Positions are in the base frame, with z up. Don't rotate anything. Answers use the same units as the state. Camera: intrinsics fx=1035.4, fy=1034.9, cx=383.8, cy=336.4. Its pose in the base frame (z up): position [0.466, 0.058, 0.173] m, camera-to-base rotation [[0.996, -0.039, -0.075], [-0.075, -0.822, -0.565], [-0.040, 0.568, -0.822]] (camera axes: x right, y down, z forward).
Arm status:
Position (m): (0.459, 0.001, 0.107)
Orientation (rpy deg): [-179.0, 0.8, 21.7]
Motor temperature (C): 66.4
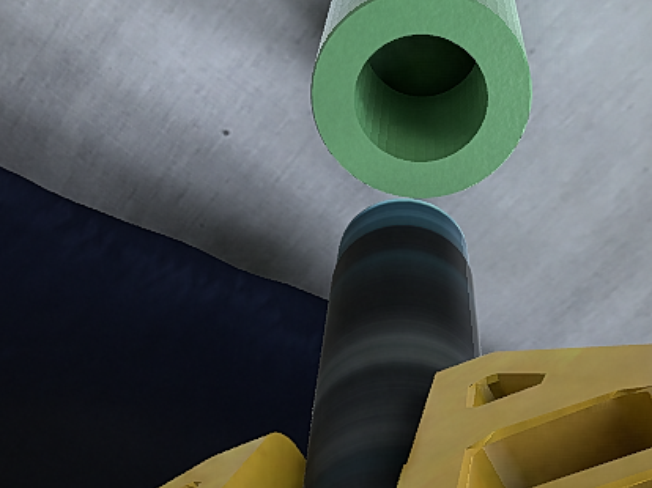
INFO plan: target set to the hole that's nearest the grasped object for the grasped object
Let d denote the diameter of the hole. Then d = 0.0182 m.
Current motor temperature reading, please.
66.4 C

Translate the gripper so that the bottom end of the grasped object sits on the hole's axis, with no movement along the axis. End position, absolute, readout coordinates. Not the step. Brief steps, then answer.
Now at (0.459, 0.001, 0.107)
Move by (0.002, 0.006, 0.000)
x: 0.459 + 0.002 = 0.461
y: 0.001 + 0.006 = 0.007
z: 0.107 + 0.000 = 0.107
Answer: (0.461, 0.007, 0.107)
